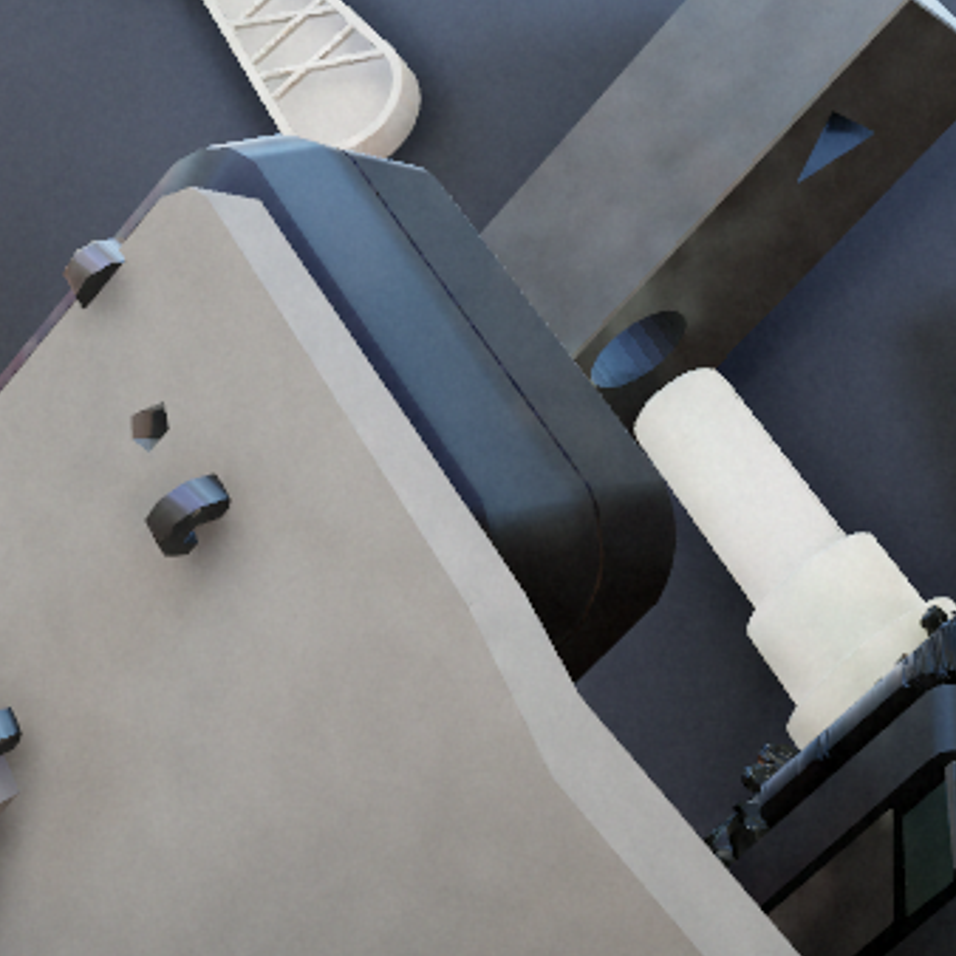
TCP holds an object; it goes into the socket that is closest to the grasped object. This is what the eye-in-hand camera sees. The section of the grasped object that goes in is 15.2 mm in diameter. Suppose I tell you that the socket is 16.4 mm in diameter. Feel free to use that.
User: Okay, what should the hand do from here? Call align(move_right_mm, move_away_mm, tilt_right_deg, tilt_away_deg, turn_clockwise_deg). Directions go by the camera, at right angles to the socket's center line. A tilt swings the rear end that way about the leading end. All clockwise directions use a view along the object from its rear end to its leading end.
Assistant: align(0.0, -2.0, -1, -1, 0)

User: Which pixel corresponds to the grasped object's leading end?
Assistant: x=675, y=400

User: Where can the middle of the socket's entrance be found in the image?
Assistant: x=639, y=349

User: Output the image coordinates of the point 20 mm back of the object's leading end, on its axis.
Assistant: x=756, y=511

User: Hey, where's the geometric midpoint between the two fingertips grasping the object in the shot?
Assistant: x=919, y=720

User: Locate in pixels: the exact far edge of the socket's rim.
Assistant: x=652, y=368

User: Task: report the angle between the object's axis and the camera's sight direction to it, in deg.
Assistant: 68.1

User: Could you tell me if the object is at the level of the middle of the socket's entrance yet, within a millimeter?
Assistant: No

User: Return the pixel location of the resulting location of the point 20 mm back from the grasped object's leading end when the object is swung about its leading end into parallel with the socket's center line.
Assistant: x=753, y=512

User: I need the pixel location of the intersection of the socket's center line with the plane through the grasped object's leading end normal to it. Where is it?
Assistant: x=672, y=396

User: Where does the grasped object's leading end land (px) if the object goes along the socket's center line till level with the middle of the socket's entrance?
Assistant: x=642, y=354
